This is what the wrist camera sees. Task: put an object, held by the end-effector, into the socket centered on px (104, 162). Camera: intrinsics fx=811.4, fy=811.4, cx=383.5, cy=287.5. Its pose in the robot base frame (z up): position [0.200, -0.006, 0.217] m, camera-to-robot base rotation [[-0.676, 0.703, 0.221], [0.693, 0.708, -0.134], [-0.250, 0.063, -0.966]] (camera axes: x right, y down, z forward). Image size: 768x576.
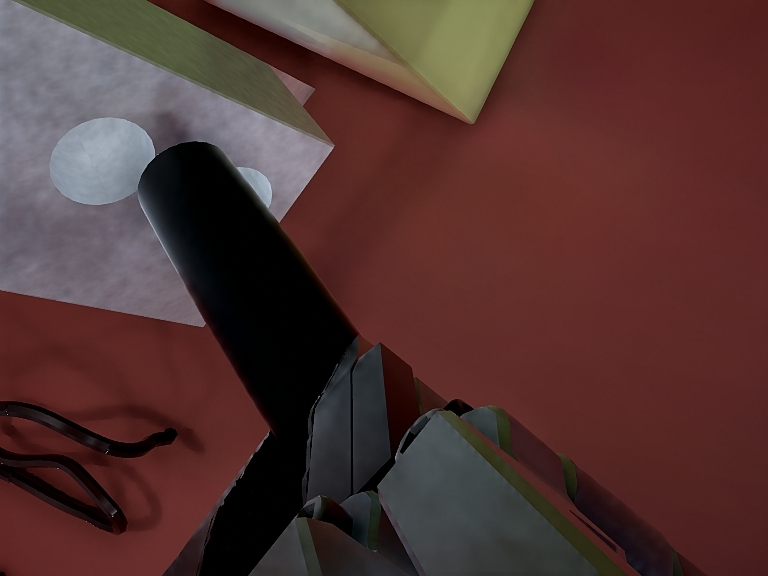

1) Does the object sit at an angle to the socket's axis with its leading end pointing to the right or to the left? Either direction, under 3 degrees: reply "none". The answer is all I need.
none

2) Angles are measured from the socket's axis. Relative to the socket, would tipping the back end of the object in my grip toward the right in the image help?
No

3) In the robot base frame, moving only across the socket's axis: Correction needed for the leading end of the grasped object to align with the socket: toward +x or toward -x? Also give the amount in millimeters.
11.0 mm +x

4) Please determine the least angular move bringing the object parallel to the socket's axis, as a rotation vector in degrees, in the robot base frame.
[1, 1, -1]

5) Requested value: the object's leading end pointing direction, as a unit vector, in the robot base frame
[0.03, -0.89, -0.46]

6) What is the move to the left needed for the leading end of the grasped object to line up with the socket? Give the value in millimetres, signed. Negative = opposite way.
12.2

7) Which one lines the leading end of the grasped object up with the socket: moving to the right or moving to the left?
left

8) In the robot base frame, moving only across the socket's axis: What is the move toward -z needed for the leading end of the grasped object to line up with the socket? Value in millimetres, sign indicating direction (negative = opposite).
-4.7

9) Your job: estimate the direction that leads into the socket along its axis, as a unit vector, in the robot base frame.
[0.00, -0.88, -0.47]

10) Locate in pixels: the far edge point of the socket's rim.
[125, 197]

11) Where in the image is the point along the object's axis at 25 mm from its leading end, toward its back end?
[236, 259]

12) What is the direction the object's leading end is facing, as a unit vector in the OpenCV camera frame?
[-0.51, -0.64, 0.57]

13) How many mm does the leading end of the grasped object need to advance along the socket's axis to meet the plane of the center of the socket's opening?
17.2 mm

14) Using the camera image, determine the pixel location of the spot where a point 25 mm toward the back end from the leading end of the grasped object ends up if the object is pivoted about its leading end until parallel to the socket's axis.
[233, 261]

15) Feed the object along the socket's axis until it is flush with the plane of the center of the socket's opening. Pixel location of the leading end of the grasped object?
[156, 134]
